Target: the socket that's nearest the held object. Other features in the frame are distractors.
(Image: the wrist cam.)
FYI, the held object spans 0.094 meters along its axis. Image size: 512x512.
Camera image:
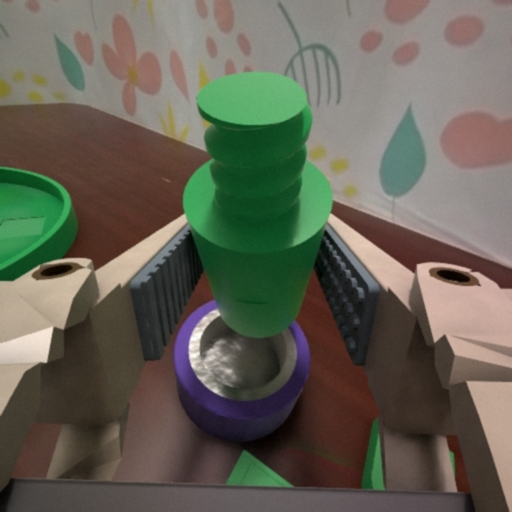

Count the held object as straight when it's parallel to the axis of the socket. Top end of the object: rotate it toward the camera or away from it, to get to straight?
Away

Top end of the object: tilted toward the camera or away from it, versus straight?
Toward

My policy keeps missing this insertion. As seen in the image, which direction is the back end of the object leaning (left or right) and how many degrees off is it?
Left, 5 degrees

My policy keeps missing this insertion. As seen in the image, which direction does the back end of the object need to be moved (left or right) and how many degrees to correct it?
Right, 5 degrees

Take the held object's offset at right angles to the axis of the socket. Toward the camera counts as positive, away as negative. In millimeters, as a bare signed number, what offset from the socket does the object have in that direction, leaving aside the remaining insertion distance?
-13.8

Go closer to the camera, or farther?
Closer.
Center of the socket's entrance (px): (243, 344)
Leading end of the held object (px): (258, 295)
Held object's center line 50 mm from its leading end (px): (258, 230)
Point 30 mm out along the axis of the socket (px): (250, 304)
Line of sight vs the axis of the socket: 34°
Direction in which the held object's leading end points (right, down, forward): [0.02, 0.56, 0.83]
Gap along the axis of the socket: 22.6 mm
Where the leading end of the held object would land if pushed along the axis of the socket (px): (253, 323)
